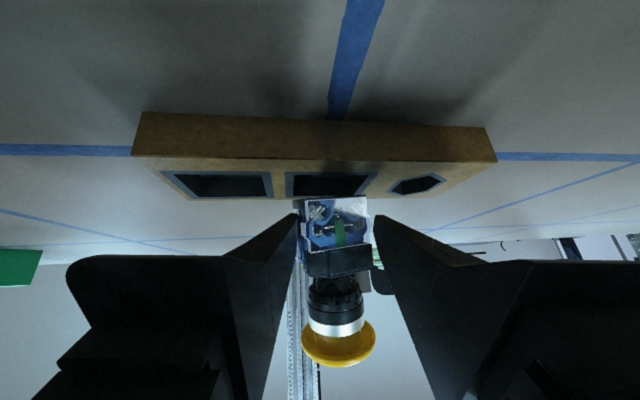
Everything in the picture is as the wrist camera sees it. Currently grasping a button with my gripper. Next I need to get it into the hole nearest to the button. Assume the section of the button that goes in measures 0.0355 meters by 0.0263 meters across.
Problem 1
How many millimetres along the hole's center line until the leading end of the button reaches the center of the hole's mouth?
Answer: 6.1 mm

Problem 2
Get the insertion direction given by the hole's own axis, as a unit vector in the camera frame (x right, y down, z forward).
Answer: [-0.07, -0.94, 0.34]

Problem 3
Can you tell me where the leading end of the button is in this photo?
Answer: (327, 197)

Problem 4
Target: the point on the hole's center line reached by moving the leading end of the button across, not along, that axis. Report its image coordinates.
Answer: (328, 197)

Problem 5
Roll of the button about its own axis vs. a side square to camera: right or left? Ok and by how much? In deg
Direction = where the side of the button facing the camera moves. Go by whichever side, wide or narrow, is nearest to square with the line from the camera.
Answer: Right, 23 degrees

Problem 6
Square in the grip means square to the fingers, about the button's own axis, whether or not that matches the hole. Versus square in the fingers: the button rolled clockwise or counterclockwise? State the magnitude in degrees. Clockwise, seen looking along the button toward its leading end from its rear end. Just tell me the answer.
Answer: Clockwise, 19 degrees

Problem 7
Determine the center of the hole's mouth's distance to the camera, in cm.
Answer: 11.2 cm

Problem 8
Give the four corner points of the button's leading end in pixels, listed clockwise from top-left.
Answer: (290, 200), (304, 198), (368, 194), (343, 196)

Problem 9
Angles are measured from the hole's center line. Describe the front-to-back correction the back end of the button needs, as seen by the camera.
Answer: Leaning toward the camera

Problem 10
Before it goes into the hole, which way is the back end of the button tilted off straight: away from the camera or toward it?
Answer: The back end is tilted 19° away from the camera.

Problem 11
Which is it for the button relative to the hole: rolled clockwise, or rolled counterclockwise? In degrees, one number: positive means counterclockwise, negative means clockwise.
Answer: -11

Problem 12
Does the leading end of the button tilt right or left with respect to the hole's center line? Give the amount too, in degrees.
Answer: Right, 1 degree

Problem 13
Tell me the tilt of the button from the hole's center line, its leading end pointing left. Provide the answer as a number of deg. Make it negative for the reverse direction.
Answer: -1

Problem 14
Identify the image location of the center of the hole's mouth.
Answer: (327, 186)

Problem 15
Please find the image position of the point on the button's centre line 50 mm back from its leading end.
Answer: (334, 292)

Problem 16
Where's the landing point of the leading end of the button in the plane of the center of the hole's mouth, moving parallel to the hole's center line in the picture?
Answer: (326, 186)

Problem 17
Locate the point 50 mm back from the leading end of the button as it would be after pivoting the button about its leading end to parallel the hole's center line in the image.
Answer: (335, 302)
